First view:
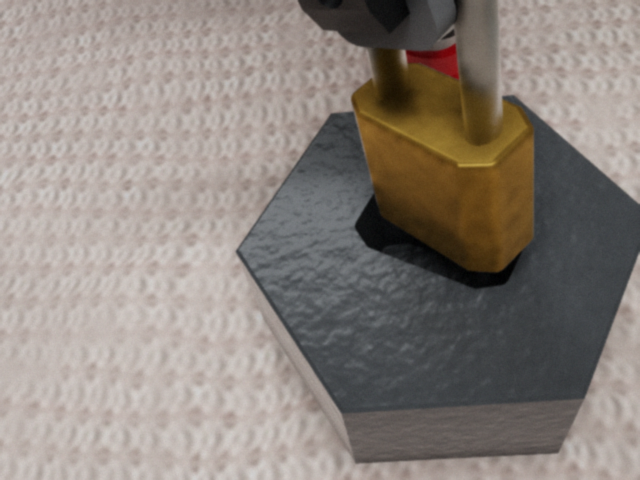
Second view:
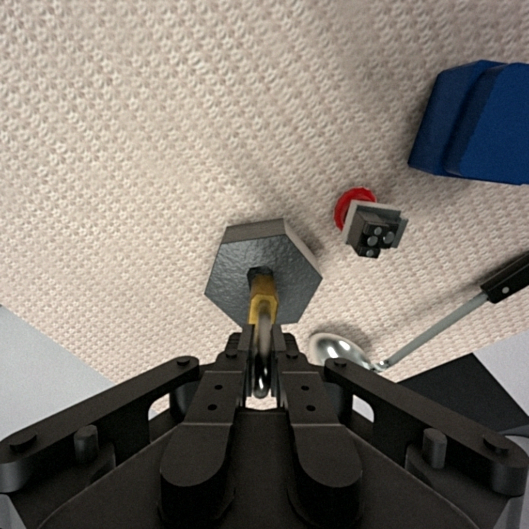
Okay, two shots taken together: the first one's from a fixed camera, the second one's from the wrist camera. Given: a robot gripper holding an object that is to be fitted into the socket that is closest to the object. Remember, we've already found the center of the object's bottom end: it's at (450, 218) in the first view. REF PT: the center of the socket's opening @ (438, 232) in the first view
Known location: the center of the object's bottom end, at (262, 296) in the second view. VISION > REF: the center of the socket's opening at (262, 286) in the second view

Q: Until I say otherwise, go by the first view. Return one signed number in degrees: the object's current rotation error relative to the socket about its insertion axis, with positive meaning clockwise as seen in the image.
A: 17

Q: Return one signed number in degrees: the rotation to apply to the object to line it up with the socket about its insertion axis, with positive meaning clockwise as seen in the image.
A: -17

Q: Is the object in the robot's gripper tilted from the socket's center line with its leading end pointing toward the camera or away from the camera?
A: toward

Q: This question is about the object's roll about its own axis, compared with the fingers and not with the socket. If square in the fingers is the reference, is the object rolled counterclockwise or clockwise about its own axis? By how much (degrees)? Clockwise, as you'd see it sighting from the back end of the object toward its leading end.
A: clockwise, 7°

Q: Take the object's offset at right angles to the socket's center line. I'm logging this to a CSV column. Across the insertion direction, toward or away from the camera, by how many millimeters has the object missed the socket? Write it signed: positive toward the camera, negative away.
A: 1.5

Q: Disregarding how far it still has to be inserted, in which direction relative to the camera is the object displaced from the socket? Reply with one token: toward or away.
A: toward

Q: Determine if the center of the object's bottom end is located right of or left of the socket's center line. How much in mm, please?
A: right, 2.7 mm

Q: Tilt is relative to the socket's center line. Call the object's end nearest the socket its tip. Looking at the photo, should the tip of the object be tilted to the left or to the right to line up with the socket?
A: To the left.

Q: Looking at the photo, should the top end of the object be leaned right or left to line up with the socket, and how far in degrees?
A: Right, 6°
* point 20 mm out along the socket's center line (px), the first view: (439, 178)
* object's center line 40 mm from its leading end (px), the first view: (431, 72)
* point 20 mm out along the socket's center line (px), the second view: (261, 302)
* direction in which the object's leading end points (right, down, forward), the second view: [-0.01, -0.35, 0.94]
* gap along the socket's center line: 8.1 mm
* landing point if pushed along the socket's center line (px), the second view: (262, 290)
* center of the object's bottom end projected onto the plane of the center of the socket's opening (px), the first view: (450, 238)
